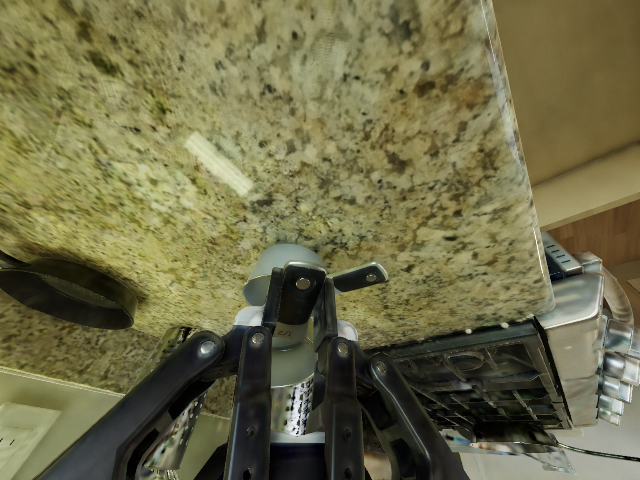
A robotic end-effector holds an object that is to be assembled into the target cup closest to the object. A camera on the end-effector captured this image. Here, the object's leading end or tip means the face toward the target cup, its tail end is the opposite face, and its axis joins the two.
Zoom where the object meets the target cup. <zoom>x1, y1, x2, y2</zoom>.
<zoom>220, 250, 370, 400</zoom>
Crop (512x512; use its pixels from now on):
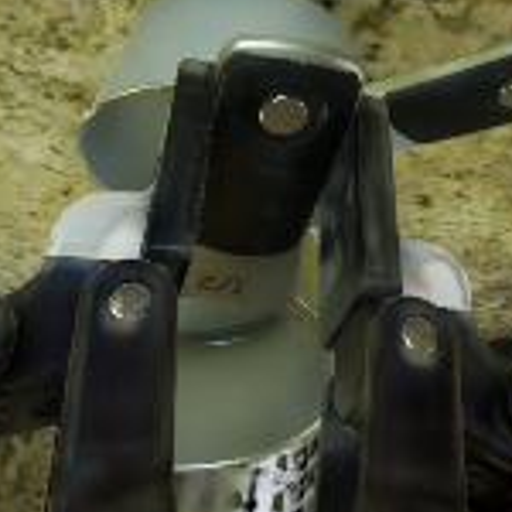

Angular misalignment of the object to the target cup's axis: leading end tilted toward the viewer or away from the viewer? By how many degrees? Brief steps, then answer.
If it were straight, the object would be seen about 67° from end-on
It's seen about 53° from end-on
Its tail end leans 67 - 53 = 14° toward the viewer, so its leading end points away from the viewer
Answer: Away, 14°

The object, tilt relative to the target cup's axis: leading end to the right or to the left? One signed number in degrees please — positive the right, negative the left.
-6
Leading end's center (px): (199, 266)
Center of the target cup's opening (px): (220, 172)
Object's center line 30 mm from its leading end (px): (188, 375)
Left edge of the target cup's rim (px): (79, 145)
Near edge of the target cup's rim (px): (238, 91)
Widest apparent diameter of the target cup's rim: 282 px
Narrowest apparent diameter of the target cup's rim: 145 px
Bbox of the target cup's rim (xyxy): [80, 87, 359, 238]
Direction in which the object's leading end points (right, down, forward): [-0.08, -0.51, 0.86]
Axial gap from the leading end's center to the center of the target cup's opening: 28.1 mm
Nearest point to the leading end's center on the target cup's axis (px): (199, 264)
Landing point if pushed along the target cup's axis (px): (220, 174)
